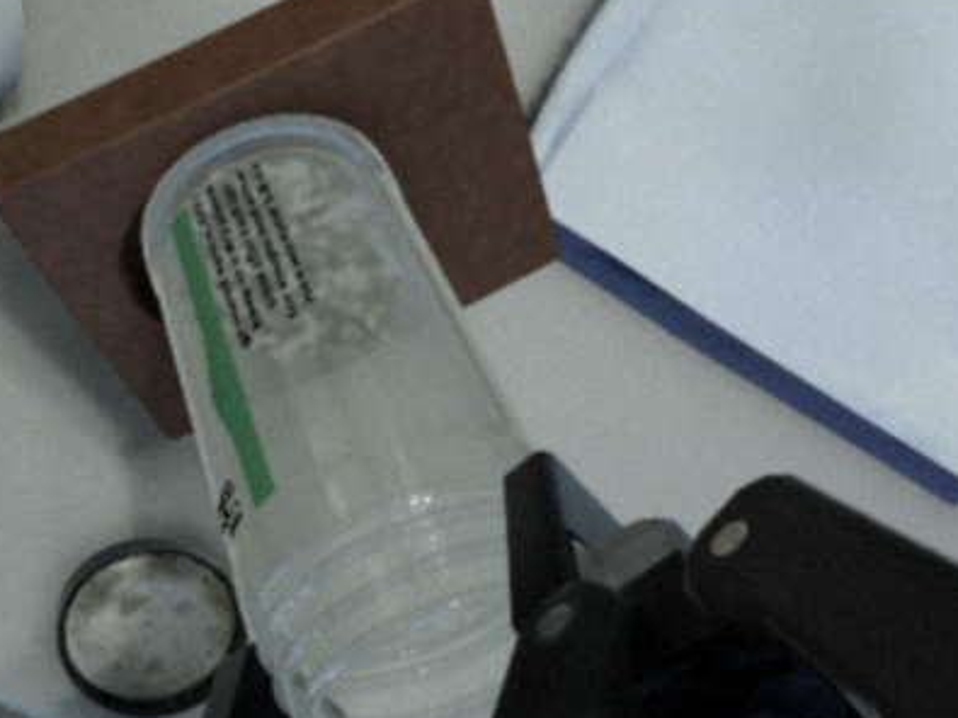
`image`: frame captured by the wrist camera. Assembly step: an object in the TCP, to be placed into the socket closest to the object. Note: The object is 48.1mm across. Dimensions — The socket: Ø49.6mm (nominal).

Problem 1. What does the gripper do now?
Tilt the object's back end 2° further from the camera, pivoting on its leading end. Shift the object 6 mm to the left and 8 mm further from the camera. Then guide it straight in.
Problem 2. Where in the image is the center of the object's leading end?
(266, 214)
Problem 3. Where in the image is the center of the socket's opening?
(245, 245)
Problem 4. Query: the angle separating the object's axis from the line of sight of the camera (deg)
43°
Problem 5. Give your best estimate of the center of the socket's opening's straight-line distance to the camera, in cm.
23.4 cm
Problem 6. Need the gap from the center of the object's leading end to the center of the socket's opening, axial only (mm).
2 mm
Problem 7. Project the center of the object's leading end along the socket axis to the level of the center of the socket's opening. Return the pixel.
(263, 207)
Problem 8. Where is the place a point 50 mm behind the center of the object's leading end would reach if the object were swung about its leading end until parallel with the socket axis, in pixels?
(352, 416)
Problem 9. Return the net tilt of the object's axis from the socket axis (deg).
2°
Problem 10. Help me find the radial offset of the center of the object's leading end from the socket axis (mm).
10 mm
